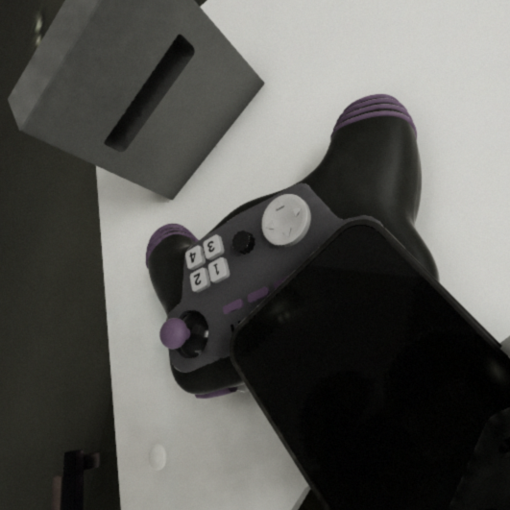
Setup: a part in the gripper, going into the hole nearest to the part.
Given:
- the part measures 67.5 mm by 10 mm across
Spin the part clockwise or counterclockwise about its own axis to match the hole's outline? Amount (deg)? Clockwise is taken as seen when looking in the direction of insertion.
Counterclockwise, 1 deg
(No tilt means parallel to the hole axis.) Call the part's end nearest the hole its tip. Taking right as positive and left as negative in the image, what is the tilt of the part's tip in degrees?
-2°
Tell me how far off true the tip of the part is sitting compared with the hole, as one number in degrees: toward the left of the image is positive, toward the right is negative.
2°
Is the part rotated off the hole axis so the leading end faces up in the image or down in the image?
Up
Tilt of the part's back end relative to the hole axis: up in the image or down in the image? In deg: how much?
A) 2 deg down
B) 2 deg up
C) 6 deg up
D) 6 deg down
D
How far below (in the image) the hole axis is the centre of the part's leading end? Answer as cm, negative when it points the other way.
-0.26
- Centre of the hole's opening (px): [149, 97]
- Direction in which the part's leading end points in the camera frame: [-0.58, -0.73, 0.36]
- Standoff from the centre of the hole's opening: 13.90 cm
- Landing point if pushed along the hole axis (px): [144, 93]
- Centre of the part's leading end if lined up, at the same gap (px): [294, 281]
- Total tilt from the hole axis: 6 deg
